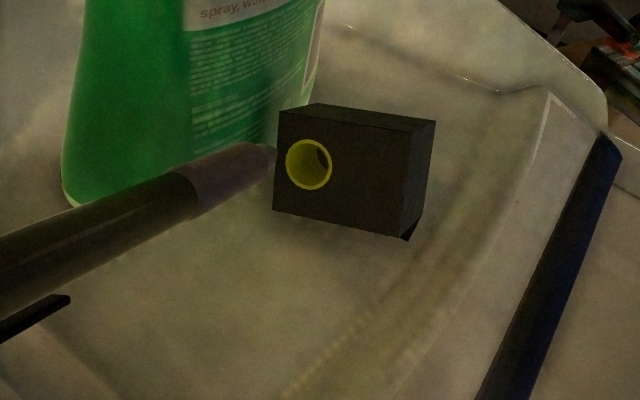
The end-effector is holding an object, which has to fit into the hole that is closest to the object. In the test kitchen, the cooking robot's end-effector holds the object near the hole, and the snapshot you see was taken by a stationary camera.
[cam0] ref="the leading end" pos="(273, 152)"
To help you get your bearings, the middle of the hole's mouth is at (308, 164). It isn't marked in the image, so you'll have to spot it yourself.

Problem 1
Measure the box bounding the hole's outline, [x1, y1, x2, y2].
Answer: [288, 143, 328, 186]
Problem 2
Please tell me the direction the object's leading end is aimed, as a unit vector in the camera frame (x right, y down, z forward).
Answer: [0.33, -0.25, 0.91]
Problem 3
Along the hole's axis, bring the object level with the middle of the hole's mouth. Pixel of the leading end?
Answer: (296, 144)
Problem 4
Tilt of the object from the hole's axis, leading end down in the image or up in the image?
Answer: up
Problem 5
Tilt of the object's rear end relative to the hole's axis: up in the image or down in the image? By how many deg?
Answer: 2.6° down
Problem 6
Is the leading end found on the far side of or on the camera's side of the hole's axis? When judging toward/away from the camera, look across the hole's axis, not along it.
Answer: far side
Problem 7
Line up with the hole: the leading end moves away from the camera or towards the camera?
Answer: towards
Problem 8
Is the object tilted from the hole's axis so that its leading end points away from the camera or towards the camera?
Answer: away
